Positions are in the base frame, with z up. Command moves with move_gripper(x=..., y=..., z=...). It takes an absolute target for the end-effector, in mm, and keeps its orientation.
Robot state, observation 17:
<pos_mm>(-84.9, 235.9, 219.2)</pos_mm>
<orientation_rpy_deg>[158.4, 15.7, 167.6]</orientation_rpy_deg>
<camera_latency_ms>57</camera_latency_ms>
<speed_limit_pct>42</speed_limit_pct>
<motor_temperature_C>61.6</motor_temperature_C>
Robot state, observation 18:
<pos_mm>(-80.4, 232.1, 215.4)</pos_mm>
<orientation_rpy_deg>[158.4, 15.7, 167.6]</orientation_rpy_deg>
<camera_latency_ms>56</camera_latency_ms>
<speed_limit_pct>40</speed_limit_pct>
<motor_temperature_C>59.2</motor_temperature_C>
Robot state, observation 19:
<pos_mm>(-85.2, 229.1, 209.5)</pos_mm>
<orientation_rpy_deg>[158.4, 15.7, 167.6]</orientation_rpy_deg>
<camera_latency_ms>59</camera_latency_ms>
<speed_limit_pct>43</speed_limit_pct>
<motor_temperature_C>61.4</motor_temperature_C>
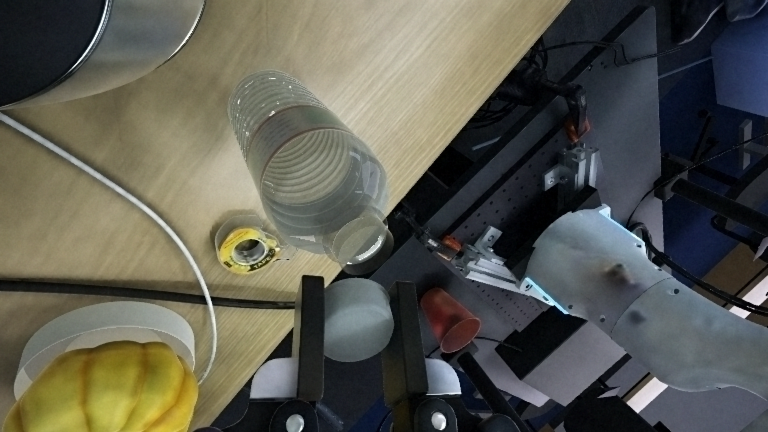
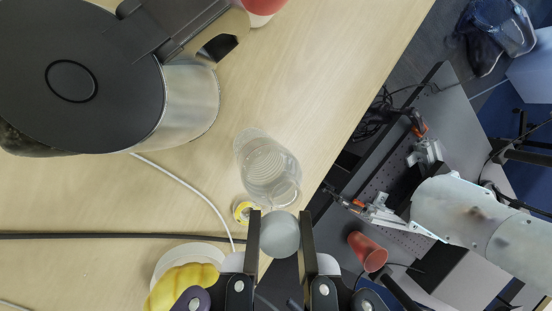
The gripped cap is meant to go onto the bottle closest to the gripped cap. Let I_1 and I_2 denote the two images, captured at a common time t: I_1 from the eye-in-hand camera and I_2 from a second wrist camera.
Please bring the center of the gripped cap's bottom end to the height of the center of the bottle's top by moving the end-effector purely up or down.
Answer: move_gripper(x=-85.2, y=229.1, z=180.0)
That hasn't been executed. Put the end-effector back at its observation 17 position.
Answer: move_gripper(x=-84.9, y=235.9, z=219.2)
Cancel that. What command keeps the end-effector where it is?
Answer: move_gripper(x=-85.2, y=229.1, z=209.5)
